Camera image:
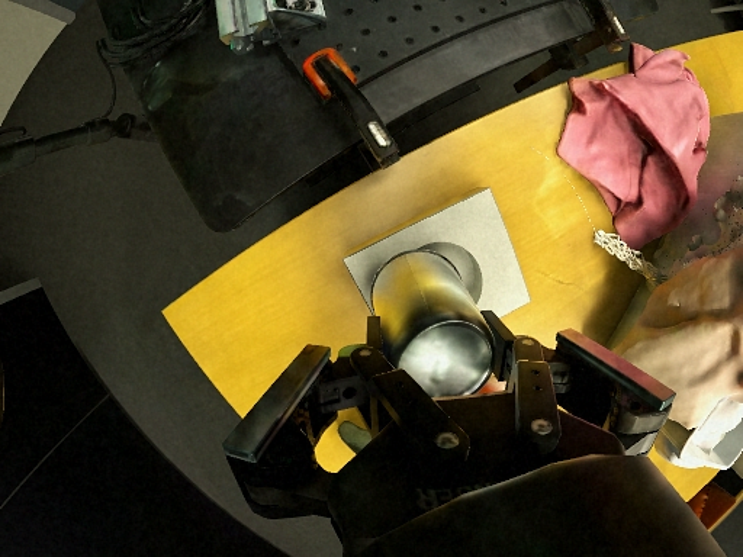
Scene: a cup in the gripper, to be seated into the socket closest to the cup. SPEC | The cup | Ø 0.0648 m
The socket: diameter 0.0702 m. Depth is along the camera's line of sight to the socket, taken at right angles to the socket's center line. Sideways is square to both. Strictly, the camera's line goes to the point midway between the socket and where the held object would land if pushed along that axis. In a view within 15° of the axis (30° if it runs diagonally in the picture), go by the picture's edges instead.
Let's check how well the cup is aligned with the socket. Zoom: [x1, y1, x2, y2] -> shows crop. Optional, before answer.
[300, 120, 570, 390]
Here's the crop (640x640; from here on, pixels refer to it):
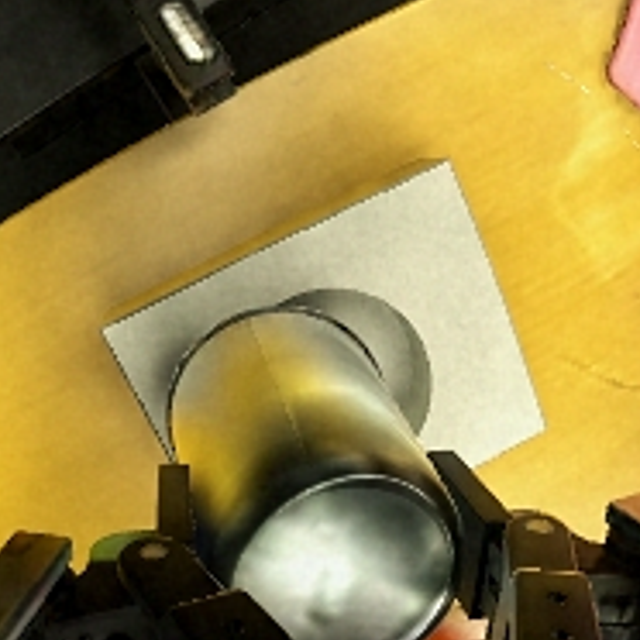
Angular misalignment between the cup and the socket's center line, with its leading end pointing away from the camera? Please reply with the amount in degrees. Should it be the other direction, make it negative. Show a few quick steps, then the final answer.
If it were straight, the cup would be seen about 20° from end-on
It's seen about 22° from end-on
Its rear end leans 22 - 20 = 2° away from the camera, so its leading end points towards the camera
So: -2
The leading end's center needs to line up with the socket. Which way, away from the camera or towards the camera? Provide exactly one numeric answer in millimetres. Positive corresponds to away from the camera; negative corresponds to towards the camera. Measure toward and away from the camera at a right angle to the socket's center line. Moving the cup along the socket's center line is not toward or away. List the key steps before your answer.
Leading end at x=277, y=414, socket at x=330, y=395
Gap along the axis ≈ 23.6 mm
Pushed straight in, it lands at x=267, y=391
Its miss has a component of 35.8 px towards the camera
Scale that way ≈ 2.92 px/mm
Offset = 35.8 / 2.92 = 12.3 mm
So: 12.3
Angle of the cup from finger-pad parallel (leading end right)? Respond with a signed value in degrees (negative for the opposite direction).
0
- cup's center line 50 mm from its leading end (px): x=307, y=488
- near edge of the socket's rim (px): x=277, y=303
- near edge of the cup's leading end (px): x=220, y=321
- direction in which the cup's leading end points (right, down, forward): [0.00, -0.29, 0.96]
